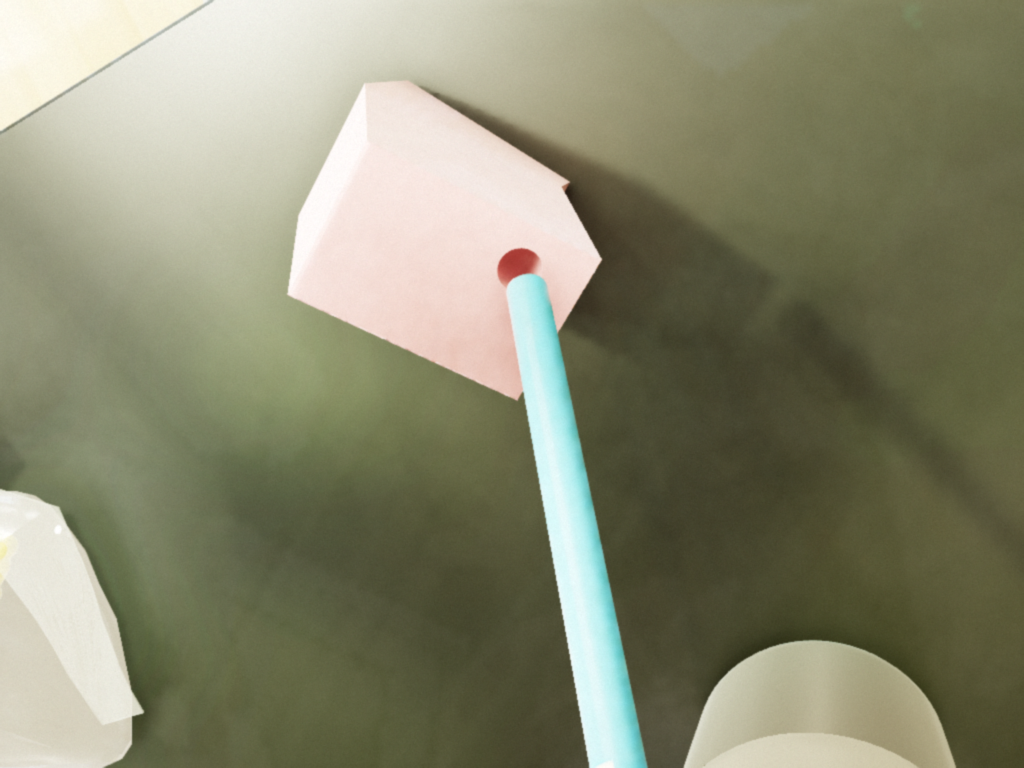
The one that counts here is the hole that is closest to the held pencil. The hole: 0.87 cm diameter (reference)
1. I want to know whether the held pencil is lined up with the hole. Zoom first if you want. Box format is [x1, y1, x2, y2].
[360, 170, 640, 450]
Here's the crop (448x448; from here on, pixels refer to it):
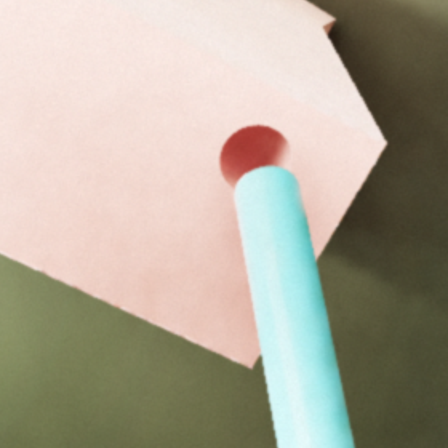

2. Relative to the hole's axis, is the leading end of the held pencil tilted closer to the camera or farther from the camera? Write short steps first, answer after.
If it were straight, the held pencil would be seen about 22° from end-on
It's seen about 46° from end-on
Its tail end leans 46 - 22 = 24° farther from the camera, so its leading end points closer to the camera
Answer: closer

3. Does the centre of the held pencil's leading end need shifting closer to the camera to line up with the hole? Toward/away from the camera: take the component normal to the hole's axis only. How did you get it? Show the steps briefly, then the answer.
Leading end at (265, 185), hole at (256, 160)
Gap along the axis ≈ 17.1 mm
Pushed straight in, it lands at (247, 134)
Its miss has a component of 26.8 px closer to the camera
Scale that way ≈ 8.05 px/mm
Offset = 26.8 / 8.05 = 3.3 mm
Answer: no

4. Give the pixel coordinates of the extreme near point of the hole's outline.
(244, 127)

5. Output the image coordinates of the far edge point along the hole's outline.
(267, 192)

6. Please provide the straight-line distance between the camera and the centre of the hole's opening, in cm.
23.2 cm

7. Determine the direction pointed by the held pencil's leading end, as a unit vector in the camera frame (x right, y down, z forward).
[-0.13, -0.76, 0.64]

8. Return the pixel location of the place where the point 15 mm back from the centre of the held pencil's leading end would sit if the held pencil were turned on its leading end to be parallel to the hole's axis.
(284, 236)

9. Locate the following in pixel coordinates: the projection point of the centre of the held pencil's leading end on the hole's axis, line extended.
(275, 212)
